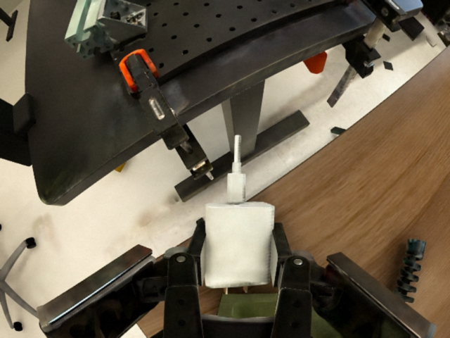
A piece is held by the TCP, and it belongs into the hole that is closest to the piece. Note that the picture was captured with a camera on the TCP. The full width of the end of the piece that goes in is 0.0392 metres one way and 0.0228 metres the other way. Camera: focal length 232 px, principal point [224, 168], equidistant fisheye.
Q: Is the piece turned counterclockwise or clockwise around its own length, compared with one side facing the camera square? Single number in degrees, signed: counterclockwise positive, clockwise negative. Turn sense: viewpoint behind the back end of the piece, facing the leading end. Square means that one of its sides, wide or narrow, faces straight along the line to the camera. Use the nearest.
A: +14

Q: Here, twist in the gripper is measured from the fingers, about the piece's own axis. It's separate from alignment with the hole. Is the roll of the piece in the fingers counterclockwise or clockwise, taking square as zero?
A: counterclockwise

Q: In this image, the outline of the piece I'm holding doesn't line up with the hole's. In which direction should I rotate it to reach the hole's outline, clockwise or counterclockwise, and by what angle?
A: Clockwise, 15°.

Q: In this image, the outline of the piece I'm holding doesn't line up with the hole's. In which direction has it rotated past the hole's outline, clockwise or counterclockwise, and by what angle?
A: Counterclockwise, 15°.

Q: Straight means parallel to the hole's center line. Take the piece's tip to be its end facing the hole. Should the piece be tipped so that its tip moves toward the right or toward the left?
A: Its tip should move toward the right.

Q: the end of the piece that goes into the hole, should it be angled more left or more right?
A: right

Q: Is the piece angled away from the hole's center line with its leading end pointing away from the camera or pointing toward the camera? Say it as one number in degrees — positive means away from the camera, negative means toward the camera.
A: +8

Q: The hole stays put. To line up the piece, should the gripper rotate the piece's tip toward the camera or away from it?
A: Rotate the tip 8° toward the camera.

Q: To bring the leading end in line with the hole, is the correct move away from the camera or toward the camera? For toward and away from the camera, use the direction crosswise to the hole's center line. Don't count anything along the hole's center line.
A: away

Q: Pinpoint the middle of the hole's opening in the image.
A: [264, 309]

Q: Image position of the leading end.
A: [235, 291]

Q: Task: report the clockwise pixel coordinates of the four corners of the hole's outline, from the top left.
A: [232, 302], [291, 300], [300, 315], [230, 317]

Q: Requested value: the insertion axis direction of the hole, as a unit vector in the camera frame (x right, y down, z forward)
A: [-0.01, 0.98, -0.19]

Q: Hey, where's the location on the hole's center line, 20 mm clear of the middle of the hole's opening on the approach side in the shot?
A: [265, 281]

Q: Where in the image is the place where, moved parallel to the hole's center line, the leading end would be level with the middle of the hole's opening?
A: [235, 311]

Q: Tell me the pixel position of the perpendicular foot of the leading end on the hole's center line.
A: [265, 289]

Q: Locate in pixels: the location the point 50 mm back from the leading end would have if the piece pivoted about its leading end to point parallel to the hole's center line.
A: [236, 214]
